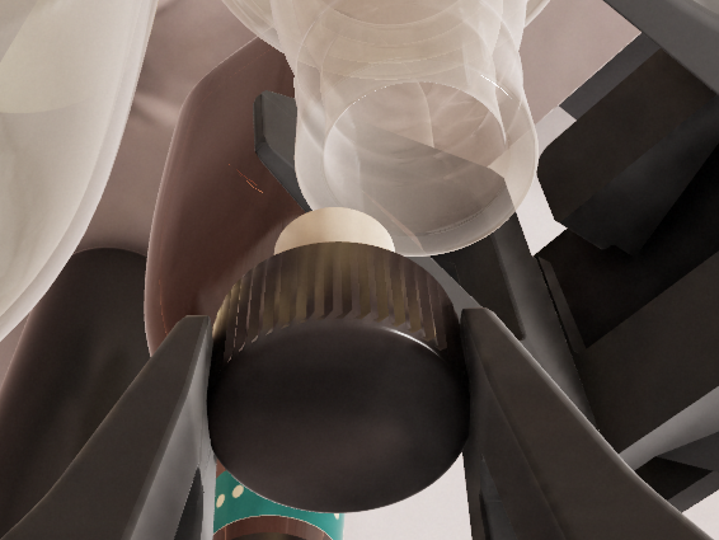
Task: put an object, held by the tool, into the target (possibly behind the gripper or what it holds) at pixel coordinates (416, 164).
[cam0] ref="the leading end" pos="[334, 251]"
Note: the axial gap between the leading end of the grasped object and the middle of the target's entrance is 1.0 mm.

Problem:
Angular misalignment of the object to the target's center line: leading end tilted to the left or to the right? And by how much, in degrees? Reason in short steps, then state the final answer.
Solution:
Leading end at [334, 251]
20 mm back along its center line: [337, 371]
If it were straight, that would be at [332, 375]
The difference has a component of 5.1 px to the right
At about 9.13 px/mm, that's 5.1 / 9.13 = 0.6 mm
Its rear end leans asin(0.6 / 20) = 2° that way, so its leading end points to the left
Final answer: 2 deg left
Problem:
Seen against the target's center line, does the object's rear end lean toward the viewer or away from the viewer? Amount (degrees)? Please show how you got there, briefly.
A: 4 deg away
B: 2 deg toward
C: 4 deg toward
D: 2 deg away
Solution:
Leading end at [334, 251]
20 mm back along its center line: [337, 371]
If it were straight, that would be at [332, 375]
The difference has a component of 4.0 px toward the viewer
At about 6.57 px/mm, that's 4.0 / 6.57 = 0.6 mm
Its rear end leans asin(0.6 / 20) = 2° that way, so its leading end points away from the viewer
Final answer: B
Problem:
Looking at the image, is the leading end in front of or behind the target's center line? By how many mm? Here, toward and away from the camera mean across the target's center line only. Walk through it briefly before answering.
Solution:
Leading end at [334, 251], target at [416, 164]
Gap along the axis ≈ 1.0 mm
Pushed straight in, it lands at [334, 246]
Its miss has a component of 78.8 px away from the viewer
Scale that way ≈ 6.34 px/mm
Offset = 78.8 / 6.34 = 12.4 mm
Final answer: 12.4 mm behind
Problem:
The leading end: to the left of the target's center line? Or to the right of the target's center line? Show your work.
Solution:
Leading end at [334, 251], target at [416, 164]
Gap along the axis ≈ 1.0 mm
Pushed straight in, it lands at [334, 246]
Its miss has a component of 85.5 px to the left
Scale that way ≈ 7.96 px/mm
Offset = 85.5 / 7.96 = 10.7 mm
Final answer: Left
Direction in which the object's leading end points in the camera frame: [-0.01, -0.43, 0.90]
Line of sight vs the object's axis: 39 deg
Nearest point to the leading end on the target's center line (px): [417, 169]
